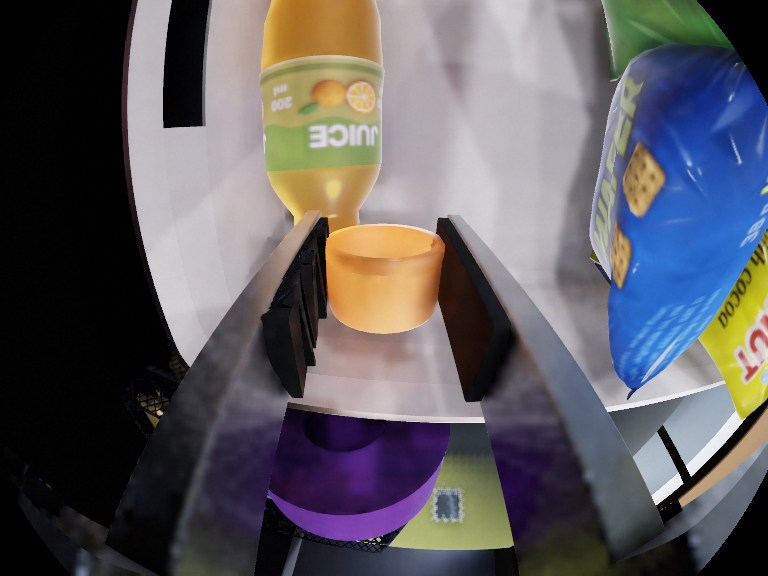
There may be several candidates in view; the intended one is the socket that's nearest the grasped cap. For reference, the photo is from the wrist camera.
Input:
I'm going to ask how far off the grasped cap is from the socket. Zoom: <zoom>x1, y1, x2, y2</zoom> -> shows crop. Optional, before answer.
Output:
<zoom>190, 120, 560, 490</zoom>
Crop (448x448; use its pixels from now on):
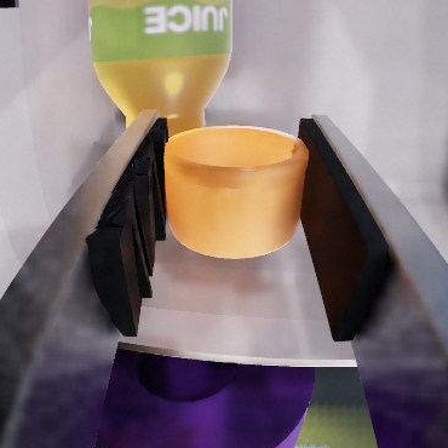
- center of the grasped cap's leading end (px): [233, 223]
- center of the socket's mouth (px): [185, 358]
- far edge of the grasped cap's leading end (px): [228, 195]
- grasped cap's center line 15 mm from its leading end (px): [234, 162]
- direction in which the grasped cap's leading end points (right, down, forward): [-0.01, 0.89, 0.46]
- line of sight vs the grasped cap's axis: 60°
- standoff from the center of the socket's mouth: 45.2 mm
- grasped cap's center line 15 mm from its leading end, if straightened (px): [234, 162]
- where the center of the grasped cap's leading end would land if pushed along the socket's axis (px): [232, 350]
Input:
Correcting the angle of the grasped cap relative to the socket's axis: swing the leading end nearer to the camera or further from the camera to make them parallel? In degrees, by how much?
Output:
nearer, 1°
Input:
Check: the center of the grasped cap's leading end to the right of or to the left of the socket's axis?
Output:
right
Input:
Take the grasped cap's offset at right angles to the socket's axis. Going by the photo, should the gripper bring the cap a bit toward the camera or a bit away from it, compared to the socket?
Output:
A bit toward the camera, 2.0 mm.
